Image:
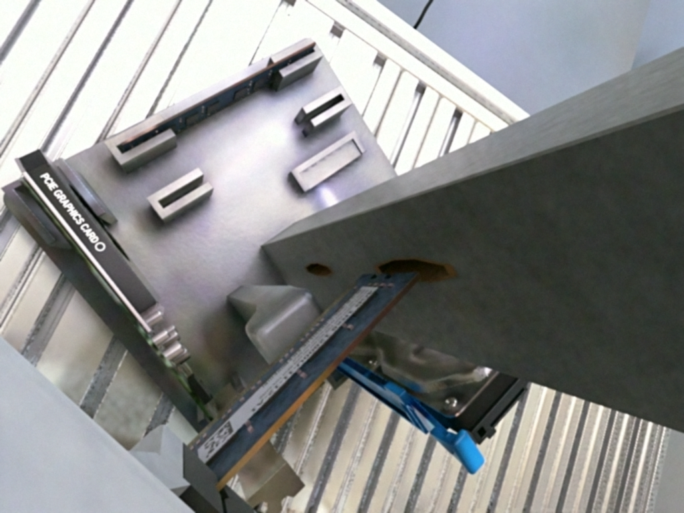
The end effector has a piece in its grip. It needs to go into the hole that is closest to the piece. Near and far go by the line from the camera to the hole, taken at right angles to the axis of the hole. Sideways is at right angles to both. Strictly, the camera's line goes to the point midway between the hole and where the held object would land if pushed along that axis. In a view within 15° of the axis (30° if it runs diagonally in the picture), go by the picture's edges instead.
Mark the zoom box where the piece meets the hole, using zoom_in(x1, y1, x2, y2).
zoom_in(150, 133, 530, 513)
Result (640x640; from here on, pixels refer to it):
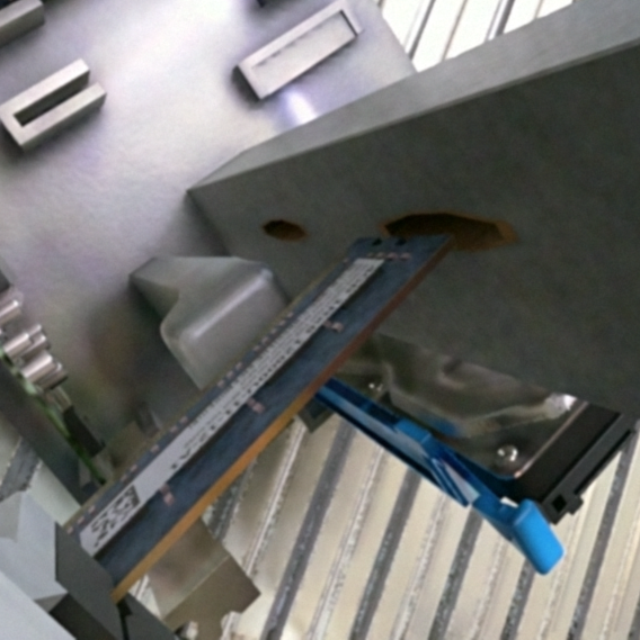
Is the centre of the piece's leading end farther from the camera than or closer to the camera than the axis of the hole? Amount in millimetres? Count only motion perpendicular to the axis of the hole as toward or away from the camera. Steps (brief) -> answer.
Leading end at (402, 239), hole at (435, 230)
Gap along the axis ≈ 4.3 mm
Pushed straight in, it lands at (420, 223)
Its miss has a component of 6.3 px farther from the camera
Scale that way ≈ 2.59 px/mm
Offset = 6.3 / 2.59 = 2.4 mm
Answer: farther, 2.4 mm
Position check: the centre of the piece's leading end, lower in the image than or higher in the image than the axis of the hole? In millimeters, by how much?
higher, 2.3 mm
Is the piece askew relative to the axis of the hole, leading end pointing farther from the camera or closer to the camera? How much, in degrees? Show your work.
If it were straight, the piece would be seen about 68° from end-on
It's seen about 67° from end-on
Its back end leans 68 - 67 = 1° closer to the camera, so its leading end points farther from the camera
Answer: farther, 1°
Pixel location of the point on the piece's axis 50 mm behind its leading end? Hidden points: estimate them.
(160, 482)
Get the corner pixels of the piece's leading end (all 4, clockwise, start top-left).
(358, 237), (453, 234), (459, 241), (362, 243)
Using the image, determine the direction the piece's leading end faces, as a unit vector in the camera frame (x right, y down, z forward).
[0.69, -0.64, 0.34]
